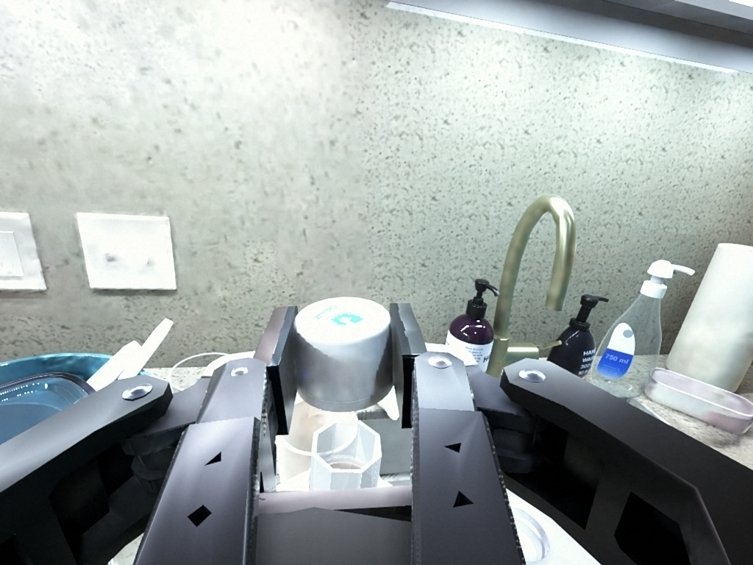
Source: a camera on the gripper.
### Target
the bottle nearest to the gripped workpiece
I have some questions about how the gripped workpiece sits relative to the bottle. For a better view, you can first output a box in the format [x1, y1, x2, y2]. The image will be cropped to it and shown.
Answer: [190, 290, 440, 540]
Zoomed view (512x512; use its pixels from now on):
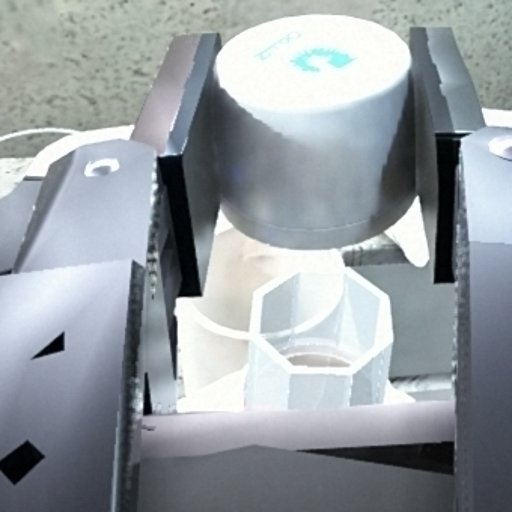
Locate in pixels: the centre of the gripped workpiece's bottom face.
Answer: [319, 181]
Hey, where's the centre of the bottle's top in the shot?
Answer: [322, 316]
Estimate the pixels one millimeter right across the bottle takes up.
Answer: 5.5
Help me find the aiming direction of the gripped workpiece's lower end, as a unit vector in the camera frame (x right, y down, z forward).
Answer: [0.01, 0.92, 0.39]
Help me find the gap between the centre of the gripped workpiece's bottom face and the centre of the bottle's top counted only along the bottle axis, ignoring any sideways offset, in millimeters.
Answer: 32
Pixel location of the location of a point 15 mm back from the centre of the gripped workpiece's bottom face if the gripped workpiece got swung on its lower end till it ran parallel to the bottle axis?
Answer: [326, 100]
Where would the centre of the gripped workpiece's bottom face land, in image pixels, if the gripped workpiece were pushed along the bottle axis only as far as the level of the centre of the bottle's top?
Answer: [305, 333]
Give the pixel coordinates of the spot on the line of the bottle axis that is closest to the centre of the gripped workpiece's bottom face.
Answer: [336, 167]
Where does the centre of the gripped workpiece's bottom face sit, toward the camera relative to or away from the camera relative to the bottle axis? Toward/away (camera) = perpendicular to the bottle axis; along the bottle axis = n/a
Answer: Toward
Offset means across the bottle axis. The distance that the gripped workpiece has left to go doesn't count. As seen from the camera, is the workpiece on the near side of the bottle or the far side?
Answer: near
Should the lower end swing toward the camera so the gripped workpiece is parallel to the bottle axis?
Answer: Yes
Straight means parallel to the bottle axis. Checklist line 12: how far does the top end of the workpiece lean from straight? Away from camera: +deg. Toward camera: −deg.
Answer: -1.6°
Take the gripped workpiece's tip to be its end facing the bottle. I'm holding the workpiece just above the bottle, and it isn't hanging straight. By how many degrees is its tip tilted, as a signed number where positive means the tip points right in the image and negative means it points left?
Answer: 6.4°
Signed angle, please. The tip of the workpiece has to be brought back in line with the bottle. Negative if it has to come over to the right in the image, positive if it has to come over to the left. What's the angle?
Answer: 6.4°
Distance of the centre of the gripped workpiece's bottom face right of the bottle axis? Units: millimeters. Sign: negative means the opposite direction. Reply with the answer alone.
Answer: -3
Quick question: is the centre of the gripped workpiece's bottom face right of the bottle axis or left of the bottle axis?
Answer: Left
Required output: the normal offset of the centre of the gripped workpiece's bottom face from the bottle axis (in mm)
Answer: 5
